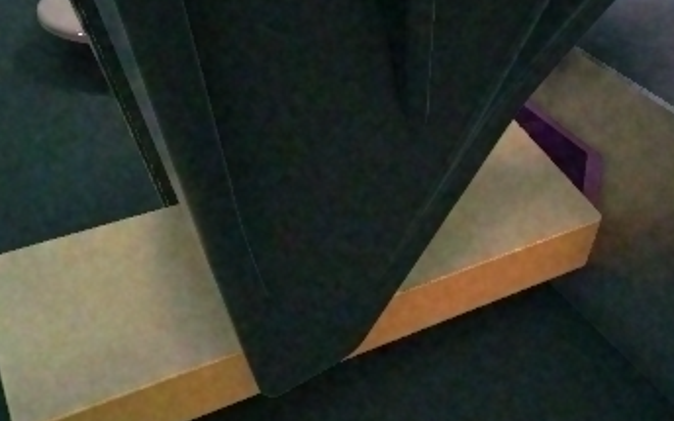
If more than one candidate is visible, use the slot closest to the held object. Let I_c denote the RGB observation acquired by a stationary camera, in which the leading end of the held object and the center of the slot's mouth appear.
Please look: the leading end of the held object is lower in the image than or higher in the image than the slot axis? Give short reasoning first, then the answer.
Leading end at [546, 184], slot at [530, 144]
Gap along the axis ≈ 0.8 mm
Pushed straight in, it lands at [550, 183]
Its miss has a component of 43.8 px down in the image
Scale that way ≈ 6.72 px/mm
Offset = 43.8 / 6.72 = 6.5 mm
Answer: lower

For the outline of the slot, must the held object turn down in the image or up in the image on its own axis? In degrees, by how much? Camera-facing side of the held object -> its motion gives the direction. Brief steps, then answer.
Across its leading end, its midline runs from [501, 134] to [596, 241]
Matched to the slot, that would run from [499, 146] to [600, 228]
So it's rolled about 11° down in the image
Answer: up, 11 degrees

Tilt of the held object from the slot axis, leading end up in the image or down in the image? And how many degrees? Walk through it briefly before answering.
Leading end at [546, 184]
50 mm back along its center line: [219, 294]
If it were straight, that would be at [216, 288]
The difference has a component of 6.5 px down in the image
At about 8.18 px/mm, that's 6.5 / 8.18 = 0.8 mm
Its back end leans asin(0.8 / 50) = 1° that way, so its leading end points up in the image
Answer: up, 1 degree

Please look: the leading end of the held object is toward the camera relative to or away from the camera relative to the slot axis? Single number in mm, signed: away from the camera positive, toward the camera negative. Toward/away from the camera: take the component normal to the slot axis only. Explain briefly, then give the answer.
Leading end at [546, 184], slot at [530, 144]
Gap along the axis ≈ 0.8 mm
Pushed straight in, it lands at [550, 183]
Its miss has a component of 7.7 px toward the camera
Scale that way ≈ 3.56 px/mm
Offset = 7.7 / 3.56 = 2.2 mm
Answer: -2.2

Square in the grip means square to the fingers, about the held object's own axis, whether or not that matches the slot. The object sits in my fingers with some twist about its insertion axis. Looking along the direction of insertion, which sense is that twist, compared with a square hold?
Clockwise

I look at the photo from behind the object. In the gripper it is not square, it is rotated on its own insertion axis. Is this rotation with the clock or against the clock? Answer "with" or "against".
with
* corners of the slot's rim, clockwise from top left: [486, 76], [587, 153], [579, 218], [482, 136]
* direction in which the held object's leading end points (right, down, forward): [0.86, -0.23, 0.45]
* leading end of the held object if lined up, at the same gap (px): [526, 145]
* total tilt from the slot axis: 1 degree
